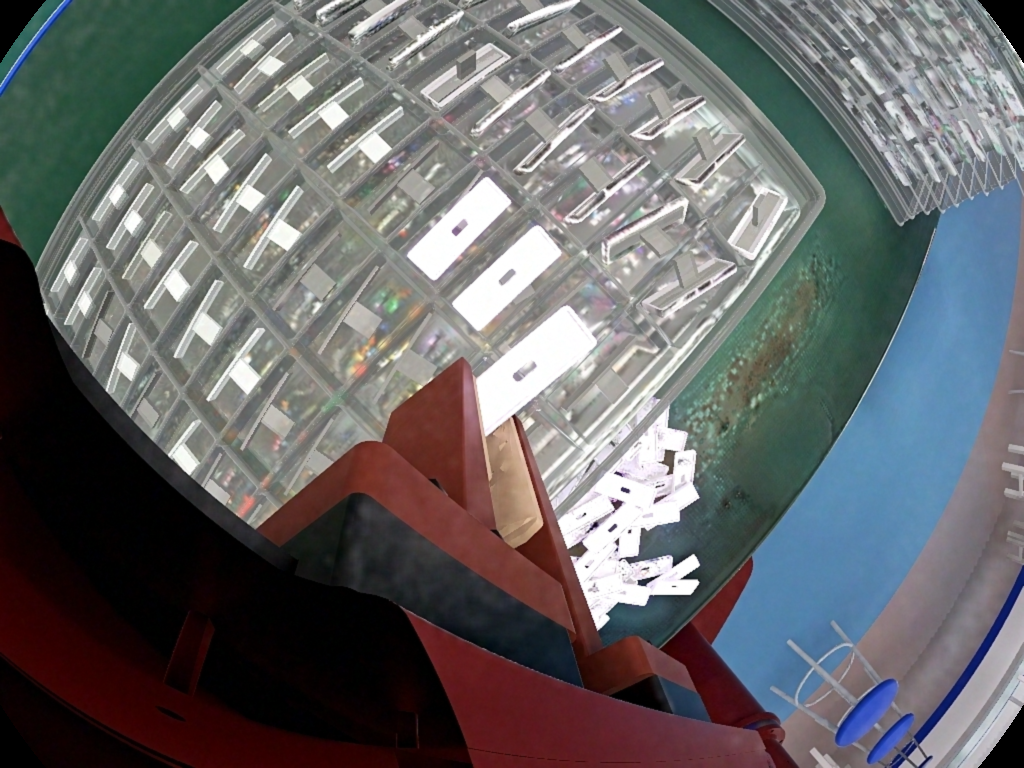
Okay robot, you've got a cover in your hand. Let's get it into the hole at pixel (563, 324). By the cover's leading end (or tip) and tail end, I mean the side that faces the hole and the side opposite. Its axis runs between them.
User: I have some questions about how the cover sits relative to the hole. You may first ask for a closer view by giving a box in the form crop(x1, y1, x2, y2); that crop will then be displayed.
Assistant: crop(330, 230, 680, 580)
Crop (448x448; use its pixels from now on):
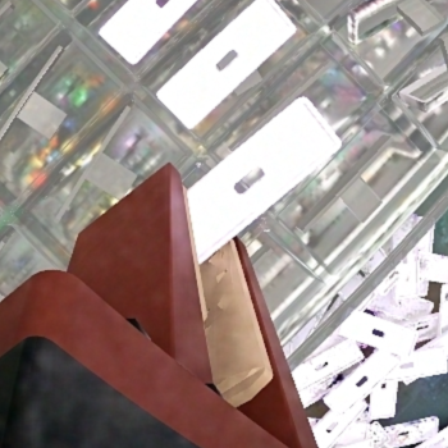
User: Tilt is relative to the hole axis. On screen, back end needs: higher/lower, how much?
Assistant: Higher, 6°
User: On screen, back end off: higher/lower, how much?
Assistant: Lower, 6°
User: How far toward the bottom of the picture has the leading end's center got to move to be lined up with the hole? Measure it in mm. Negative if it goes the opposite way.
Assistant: -13
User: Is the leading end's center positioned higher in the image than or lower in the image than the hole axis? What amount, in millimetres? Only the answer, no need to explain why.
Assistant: 13 mm lower
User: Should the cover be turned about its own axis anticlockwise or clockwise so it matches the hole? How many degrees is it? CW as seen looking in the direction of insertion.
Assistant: 5° anticlockwise
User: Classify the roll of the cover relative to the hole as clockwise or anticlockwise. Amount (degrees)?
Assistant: 5° clockwise
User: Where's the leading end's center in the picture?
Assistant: [248, 179]
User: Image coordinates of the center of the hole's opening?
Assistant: [298, 121]
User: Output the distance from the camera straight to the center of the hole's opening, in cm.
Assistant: 12.8 cm
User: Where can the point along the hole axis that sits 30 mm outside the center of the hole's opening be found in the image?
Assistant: [332, 108]
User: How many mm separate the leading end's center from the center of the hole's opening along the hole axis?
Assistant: Unclear when looking along the axis: roughly 13 to 27 mm. A look from the side would help.
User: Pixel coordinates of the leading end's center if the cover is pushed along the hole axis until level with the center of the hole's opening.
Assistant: [236, 177]
